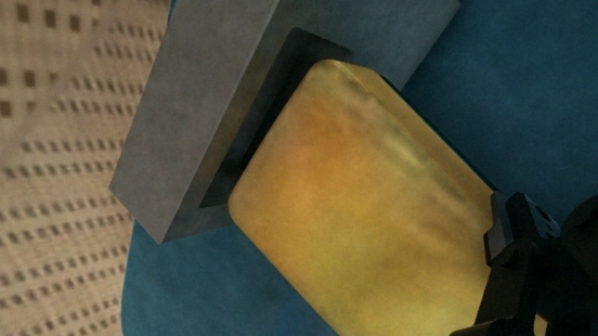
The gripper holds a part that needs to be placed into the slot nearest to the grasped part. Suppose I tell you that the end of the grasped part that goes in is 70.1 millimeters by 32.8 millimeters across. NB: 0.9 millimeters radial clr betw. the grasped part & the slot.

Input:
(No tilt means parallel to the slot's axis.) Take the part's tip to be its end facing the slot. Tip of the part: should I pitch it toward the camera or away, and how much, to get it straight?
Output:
Away, 5°
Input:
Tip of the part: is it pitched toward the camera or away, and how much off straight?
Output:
Toward, 5°
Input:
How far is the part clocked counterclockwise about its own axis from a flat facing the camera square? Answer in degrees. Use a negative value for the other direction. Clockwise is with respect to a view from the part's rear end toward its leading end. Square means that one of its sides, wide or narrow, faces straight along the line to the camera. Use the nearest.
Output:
29
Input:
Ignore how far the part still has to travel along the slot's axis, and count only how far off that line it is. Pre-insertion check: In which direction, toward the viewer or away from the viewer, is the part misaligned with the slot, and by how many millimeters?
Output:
Away from the viewer, 1.9 mm
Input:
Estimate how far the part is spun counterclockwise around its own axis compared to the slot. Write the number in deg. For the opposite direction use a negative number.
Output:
1
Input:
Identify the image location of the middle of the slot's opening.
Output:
(276, 130)
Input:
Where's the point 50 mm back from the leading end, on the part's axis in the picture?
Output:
(389, 235)
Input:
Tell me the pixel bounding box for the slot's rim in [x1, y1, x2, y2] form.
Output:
[197, 25, 356, 209]
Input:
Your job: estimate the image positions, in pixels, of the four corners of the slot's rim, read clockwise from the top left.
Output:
(292, 25), (356, 51), (267, 196), (197, 209)
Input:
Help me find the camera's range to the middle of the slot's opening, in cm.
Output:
14.7 cm
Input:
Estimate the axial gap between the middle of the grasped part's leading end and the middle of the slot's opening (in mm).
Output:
4.5 mm
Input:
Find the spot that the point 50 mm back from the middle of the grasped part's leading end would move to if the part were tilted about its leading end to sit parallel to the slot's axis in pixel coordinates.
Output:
(390, 232)
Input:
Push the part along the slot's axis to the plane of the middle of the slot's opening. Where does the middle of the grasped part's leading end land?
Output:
(285, 126)
